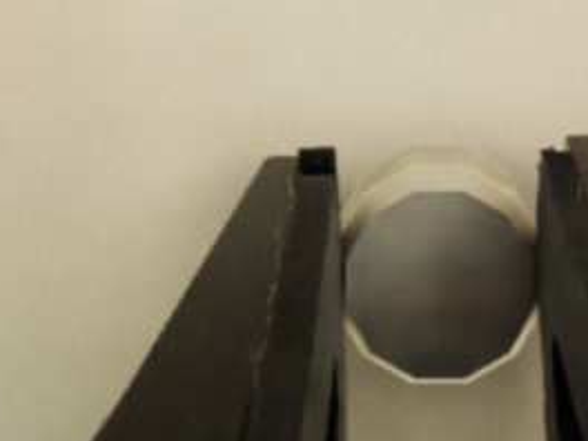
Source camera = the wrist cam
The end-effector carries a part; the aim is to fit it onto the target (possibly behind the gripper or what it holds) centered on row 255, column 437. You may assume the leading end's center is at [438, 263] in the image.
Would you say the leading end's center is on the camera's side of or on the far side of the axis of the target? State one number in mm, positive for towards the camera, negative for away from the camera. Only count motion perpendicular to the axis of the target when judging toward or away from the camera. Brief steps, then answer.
Leading end at [438, 263], target at [437, 255]
Gap along the axis ≈ 3.3 mm
Pushed straight on, it lands at [437, 252]
Its miss has a component of 3.0 px towards the camera
Scale that way ≈ 12.71 px/mm
Offset = 3.0 / 12.71 = 0.2 mm
So: 0.2
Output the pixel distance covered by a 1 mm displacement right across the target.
12.5
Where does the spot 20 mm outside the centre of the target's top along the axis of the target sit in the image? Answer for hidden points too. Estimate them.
[445, 340]
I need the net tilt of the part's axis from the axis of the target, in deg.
4°
